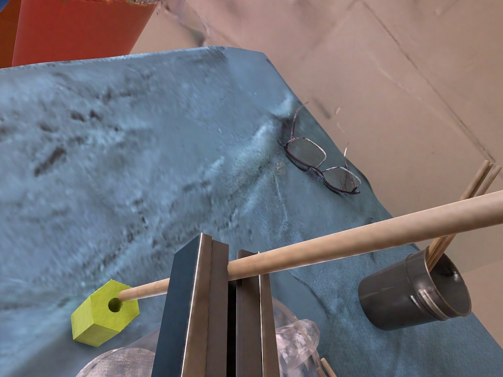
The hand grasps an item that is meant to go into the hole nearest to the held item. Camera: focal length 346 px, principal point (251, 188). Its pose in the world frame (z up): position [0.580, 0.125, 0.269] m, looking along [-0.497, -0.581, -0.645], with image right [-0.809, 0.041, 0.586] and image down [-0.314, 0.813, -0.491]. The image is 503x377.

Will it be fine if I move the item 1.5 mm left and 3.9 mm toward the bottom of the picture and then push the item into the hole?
No. Swing the item's back end 12.1° toward the top of the picture, pivoting on its leading end. Then make that move, and push it straight in.
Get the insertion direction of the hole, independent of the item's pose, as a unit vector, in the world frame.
[0.00, 0.00, -1.00]
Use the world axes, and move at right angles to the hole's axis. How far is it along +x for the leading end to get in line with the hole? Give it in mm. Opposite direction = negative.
+1.7
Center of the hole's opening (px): (115, 305)
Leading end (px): (123, 296)
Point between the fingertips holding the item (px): (220, 261)
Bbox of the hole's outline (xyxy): [108, 297, 122, 312]
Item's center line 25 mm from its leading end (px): (136, 293)
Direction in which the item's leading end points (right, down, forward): [-0.59, 0.31, 0.75]
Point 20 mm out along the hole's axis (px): (126, 295)
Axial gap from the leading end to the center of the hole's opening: 6.9 mm
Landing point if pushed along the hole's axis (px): (119, 299)
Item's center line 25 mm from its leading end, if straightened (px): (137, 284)
